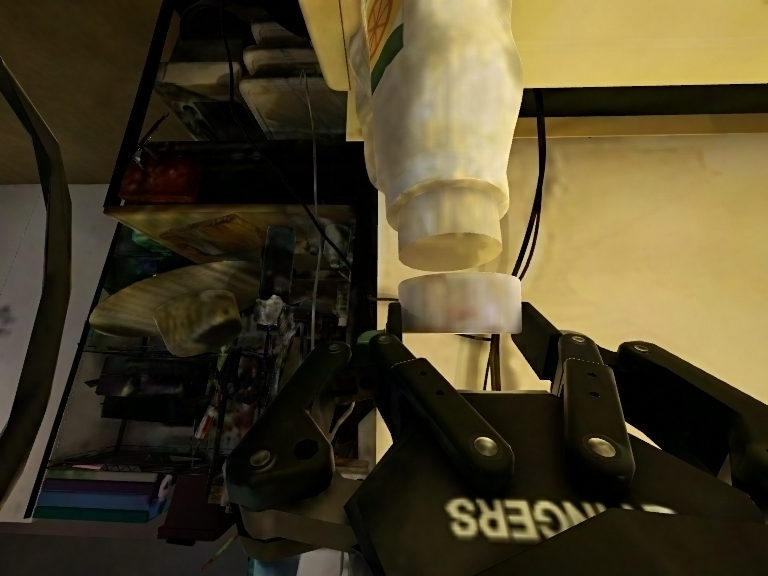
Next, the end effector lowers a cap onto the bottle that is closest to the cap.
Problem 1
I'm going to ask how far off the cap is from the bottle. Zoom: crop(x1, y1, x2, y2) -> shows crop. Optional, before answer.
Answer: crop(340, 150, 560, 370)
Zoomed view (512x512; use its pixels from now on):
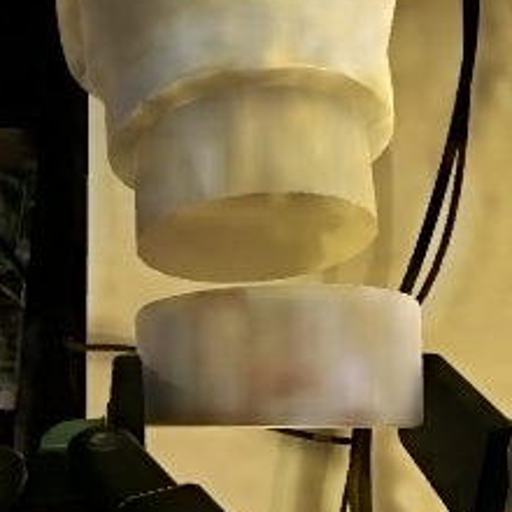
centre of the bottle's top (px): [253, 245]
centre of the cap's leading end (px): [271, 309]
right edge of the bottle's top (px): [379, 232]
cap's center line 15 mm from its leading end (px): [273, 375]
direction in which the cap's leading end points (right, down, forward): [0.00, -0.99, 0.15]
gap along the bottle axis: 1.6 cm
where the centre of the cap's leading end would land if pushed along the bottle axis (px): [265, 243]
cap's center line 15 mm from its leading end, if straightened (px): [276, 373]
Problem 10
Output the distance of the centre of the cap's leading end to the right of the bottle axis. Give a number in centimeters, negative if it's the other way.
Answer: 0.3
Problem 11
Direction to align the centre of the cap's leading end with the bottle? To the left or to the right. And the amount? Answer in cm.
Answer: 0.3 cm left
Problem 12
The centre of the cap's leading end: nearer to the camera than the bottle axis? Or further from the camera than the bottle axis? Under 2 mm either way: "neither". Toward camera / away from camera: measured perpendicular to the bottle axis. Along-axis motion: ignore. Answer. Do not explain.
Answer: neither
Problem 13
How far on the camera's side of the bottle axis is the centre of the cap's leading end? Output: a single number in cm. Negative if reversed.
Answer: 0.0
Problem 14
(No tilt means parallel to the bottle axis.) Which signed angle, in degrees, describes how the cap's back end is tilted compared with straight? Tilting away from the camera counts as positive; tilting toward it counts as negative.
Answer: +7°
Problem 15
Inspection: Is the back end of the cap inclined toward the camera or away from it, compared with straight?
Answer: The back end is inclined 7° away from the camera.
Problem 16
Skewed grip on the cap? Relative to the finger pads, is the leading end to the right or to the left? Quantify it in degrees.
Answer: 0 degrees
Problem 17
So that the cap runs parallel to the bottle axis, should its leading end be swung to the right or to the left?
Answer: left
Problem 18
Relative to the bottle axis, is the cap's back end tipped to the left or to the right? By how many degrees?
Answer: 3 degrees left
